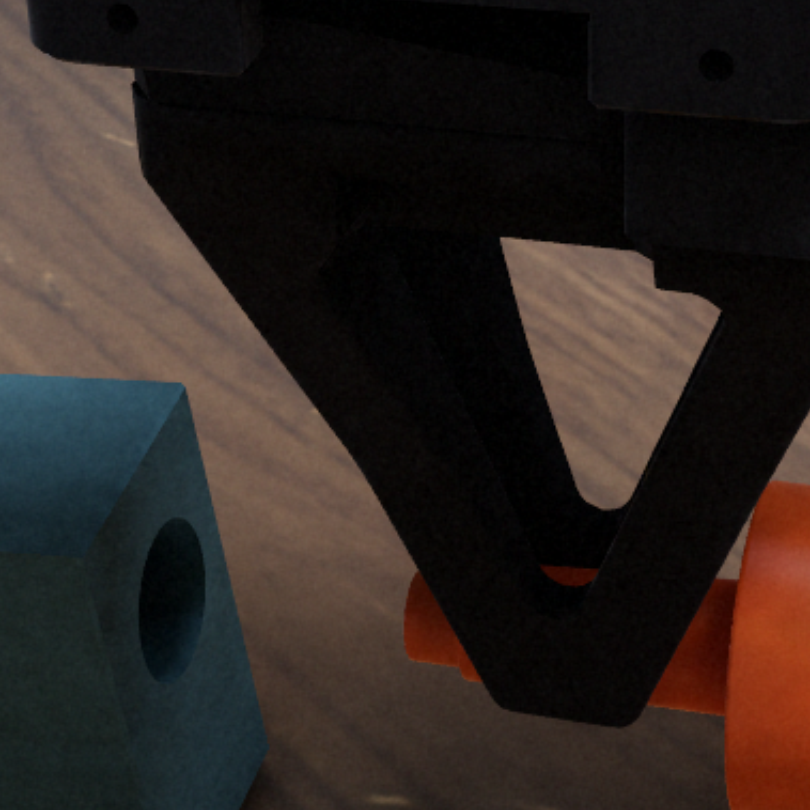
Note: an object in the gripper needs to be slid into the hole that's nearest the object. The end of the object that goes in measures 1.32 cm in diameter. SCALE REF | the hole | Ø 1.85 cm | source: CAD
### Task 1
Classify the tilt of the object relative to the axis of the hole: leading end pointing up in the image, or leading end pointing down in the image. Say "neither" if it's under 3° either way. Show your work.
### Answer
Leading end at [415, 614]
30 mm back along its center line: [706, 645]
If it were straight, that would be at [703, 638]
The difference has a component of 6.9 px down in the image
At about 10.09 px/mm, that's 6.9 / 10.09 = 0.7 mm
Its back end leans asin(0.7 / 30) = 1° that way, so its leading end points up in the image
=> neither
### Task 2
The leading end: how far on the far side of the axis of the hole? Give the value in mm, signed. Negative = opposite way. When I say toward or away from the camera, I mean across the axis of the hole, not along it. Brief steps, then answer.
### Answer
Leading end at [415, 614], hole at [172, 600]
Gap along the axis ≈ 31.5 mm
Pushed straight in, it lands at [135, 591]
Its miss has a component of 37.9 px towards the camera
Scale that way ≈ 3.65 px/mm
Offset = 37.9 / 3.65 = 10.4 mm
=> -10.4
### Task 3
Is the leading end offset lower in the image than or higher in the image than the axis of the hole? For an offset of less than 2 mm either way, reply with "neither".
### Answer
neither
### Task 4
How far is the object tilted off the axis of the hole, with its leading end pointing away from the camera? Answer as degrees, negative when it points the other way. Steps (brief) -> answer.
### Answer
If it were straight, the object would be seen about 72° from end-on
It's seen about 76° from end-on
Its back end leans 76 - 72 = 4° away from the camera, so its leading end points towards the camera
=> -4
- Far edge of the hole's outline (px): [204, 603]
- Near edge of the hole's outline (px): [139, 598]
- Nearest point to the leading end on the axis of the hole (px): [445, 623]
